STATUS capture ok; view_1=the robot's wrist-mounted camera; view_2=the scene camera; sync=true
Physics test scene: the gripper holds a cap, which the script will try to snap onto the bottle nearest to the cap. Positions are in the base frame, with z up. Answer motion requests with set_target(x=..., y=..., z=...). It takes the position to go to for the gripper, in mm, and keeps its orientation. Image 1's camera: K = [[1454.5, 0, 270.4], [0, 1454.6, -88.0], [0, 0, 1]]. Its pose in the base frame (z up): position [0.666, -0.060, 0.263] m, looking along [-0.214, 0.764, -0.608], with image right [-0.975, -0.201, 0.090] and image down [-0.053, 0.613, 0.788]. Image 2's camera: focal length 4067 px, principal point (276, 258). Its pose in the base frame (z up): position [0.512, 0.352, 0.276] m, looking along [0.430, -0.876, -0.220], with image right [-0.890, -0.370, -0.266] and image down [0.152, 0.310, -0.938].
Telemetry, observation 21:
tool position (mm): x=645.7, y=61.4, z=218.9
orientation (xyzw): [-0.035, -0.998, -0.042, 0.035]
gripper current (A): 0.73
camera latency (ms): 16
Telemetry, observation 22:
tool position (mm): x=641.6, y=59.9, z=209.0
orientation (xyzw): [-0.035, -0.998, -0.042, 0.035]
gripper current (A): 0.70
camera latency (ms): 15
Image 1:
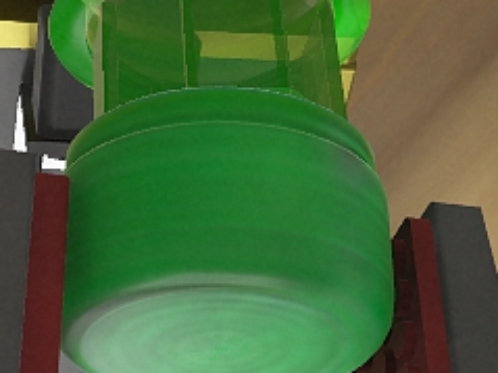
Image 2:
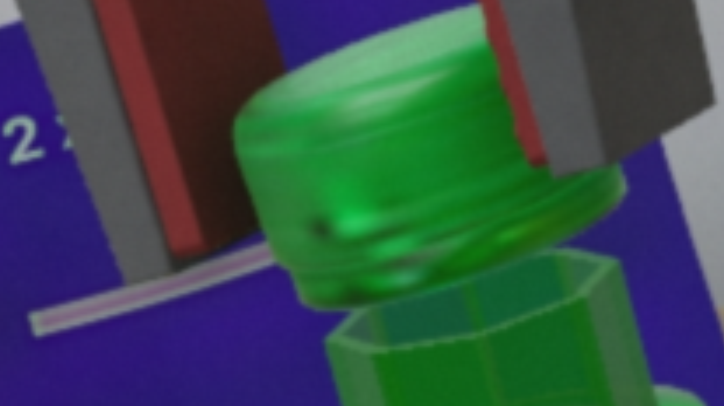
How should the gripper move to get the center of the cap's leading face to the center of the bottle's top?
set_target(x=640.7, y=63.4, z=205.5)
